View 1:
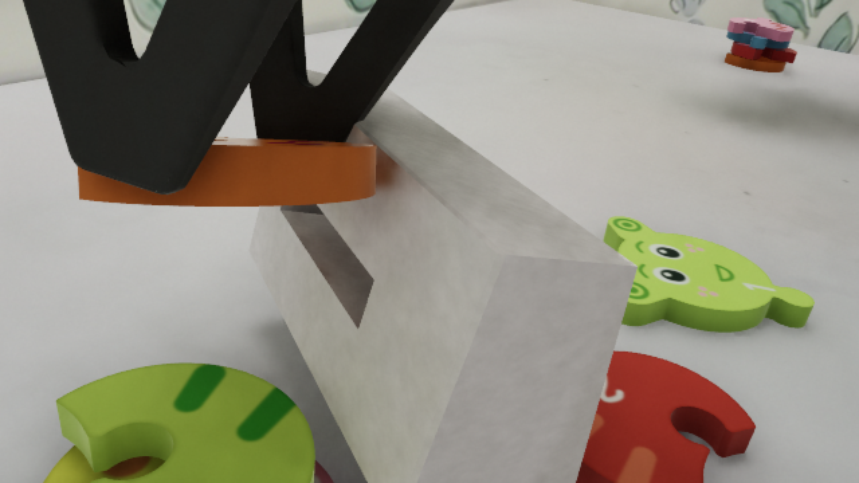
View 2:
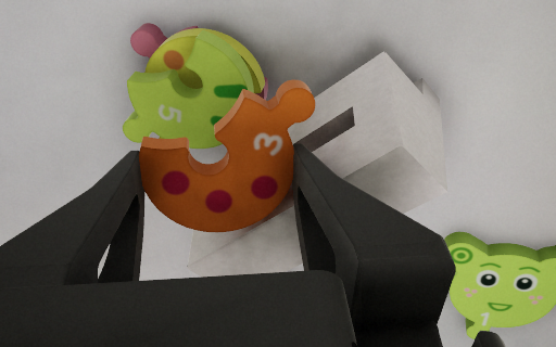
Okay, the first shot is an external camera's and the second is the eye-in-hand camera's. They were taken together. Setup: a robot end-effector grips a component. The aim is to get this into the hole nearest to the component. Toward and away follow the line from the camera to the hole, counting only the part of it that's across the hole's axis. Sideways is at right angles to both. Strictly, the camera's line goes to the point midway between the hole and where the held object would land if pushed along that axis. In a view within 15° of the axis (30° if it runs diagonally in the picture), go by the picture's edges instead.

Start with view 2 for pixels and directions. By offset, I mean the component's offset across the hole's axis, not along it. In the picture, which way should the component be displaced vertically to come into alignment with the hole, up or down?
Up

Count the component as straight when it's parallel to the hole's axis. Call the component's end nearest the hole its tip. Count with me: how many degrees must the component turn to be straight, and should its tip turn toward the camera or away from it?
5 degrees, away from the camera.

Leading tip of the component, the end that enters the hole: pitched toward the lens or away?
Toward the lens

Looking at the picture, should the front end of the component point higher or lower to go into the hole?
higher

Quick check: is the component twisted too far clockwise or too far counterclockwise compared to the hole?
counterclockwise

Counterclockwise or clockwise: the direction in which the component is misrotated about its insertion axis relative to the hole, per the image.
counterclockwise

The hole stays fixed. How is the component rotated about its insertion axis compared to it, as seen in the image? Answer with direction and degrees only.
counterclockwise 18 degrees
